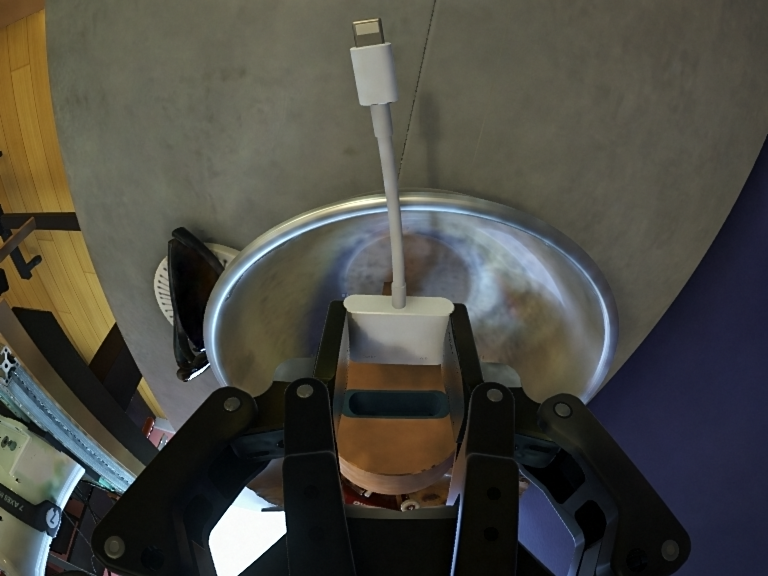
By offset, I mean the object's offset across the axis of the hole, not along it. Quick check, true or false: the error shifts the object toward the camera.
False
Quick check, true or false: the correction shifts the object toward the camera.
True
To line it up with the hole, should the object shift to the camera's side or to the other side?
the camera's side
